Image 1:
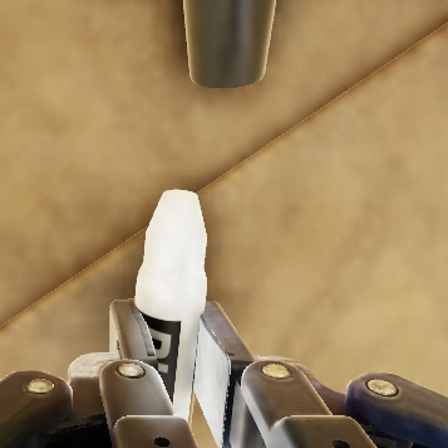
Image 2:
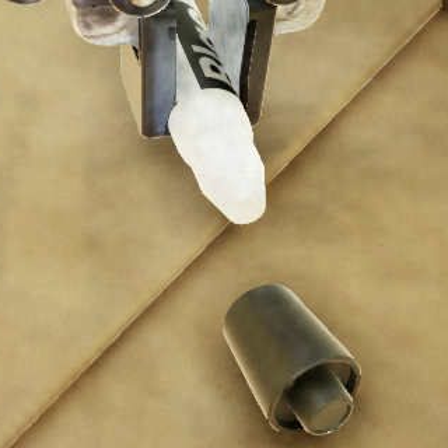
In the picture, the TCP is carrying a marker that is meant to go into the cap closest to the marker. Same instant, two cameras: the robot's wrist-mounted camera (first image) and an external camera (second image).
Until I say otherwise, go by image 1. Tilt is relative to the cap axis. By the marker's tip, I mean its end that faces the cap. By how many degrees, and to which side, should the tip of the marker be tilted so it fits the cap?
5° to the left

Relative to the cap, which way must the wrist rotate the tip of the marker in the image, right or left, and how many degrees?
Left, 5 degrees

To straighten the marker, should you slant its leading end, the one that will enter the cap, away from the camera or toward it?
toward

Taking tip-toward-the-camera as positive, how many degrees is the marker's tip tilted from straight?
-10 degrees

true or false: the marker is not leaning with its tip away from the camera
false

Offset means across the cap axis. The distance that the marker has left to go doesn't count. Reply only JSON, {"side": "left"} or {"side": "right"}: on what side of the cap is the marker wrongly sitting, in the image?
{"side": "left"}

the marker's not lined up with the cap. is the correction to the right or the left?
to the right

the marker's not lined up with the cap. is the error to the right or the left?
to the left

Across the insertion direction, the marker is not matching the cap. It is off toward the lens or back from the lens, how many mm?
Toward the lens, 4.5 mm.

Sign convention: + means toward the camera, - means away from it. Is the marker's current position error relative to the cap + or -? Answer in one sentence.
The error is +.

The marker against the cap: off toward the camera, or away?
toward the camera
